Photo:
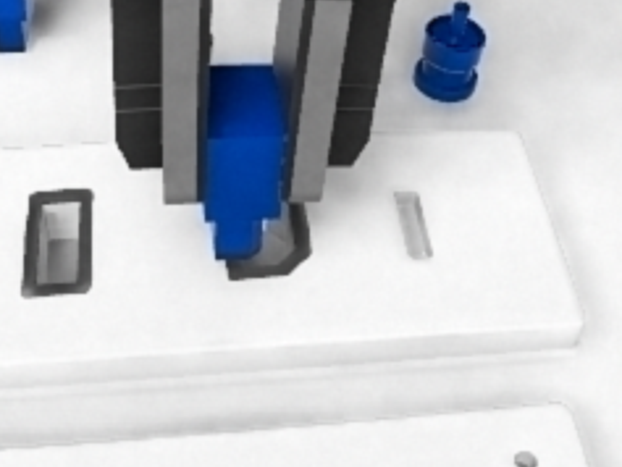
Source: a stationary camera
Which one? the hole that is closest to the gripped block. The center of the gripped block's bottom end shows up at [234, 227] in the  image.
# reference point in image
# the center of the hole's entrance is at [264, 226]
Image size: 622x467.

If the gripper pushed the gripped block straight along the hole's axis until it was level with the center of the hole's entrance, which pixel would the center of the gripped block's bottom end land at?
[233, 246]
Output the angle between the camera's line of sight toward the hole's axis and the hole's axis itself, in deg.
42°
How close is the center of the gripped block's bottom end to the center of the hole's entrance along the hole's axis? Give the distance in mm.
5 mm
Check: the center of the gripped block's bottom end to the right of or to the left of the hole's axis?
left
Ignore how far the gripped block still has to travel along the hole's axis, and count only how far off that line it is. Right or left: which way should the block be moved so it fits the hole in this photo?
right
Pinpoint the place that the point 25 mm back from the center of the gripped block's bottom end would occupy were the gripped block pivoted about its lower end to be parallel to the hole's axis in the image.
[237, 119]
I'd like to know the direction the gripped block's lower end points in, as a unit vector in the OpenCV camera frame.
[-0.20, 0.69, 0.70]
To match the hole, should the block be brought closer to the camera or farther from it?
Farther
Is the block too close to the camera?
Yes.
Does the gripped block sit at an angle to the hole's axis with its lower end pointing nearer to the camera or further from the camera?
nearer
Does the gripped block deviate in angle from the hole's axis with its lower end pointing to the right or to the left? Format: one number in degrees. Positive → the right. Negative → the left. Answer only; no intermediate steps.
-1
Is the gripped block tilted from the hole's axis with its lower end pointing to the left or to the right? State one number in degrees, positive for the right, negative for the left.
-1
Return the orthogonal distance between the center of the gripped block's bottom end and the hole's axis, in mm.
7 mm
